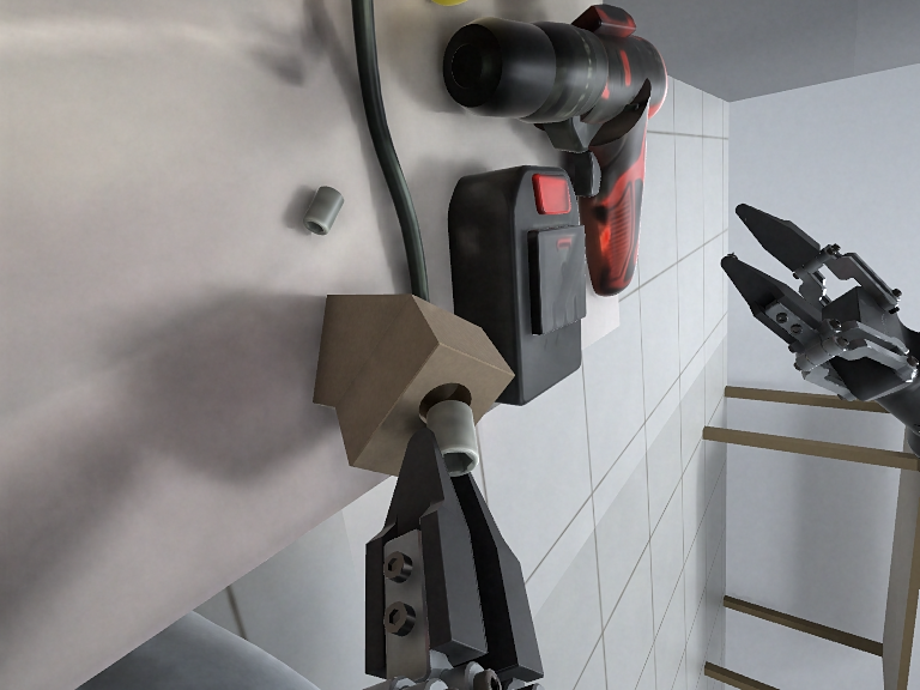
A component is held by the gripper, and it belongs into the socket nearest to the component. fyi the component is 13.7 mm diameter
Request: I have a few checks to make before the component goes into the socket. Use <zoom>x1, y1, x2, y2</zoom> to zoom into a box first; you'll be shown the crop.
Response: <zoom>390, 370, 510, 490</zoom>
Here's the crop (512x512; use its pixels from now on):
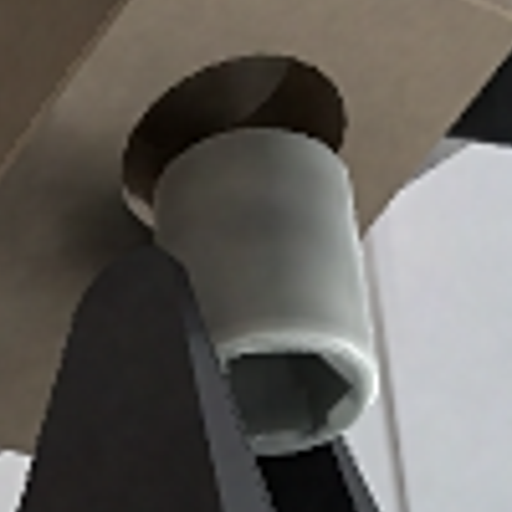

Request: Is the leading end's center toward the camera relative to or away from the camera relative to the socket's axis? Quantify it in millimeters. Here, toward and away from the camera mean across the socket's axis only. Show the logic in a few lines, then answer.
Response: Leading end at (251, 186), socket at (235, 149)
Gap along the axis ≈ 2.3 mm
Pushed straight in, it lands at (241, 165)
Its miss has a component of 17.1 px away from the camera
Scale that way ≈ 9.96 px/mm
Offset = 17.1 / 9.96 = 1.7 mm
Answer: 1.7 mm away

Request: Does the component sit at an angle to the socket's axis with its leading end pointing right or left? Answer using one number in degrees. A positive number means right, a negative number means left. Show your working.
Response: Leading end at (251, 186)
10 mm back along its center line: (263, 302)
If it were straight, that would be at (300, 284)
The difference has a component of 41.4 px left
At about 15.05 px/mm, that's 41.4 / 15.05 = 2.8 mm
Its back end leans asin(2.8 / 10) = 16° that way, so its leading end points right
Answer: 16

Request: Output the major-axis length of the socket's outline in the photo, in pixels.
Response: 239

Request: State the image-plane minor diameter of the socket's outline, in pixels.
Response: 168

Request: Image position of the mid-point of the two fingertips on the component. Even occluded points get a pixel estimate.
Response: (190, 293)

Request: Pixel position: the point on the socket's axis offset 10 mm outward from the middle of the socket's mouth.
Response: (283, 244)

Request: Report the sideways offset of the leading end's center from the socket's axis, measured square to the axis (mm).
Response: 1.7
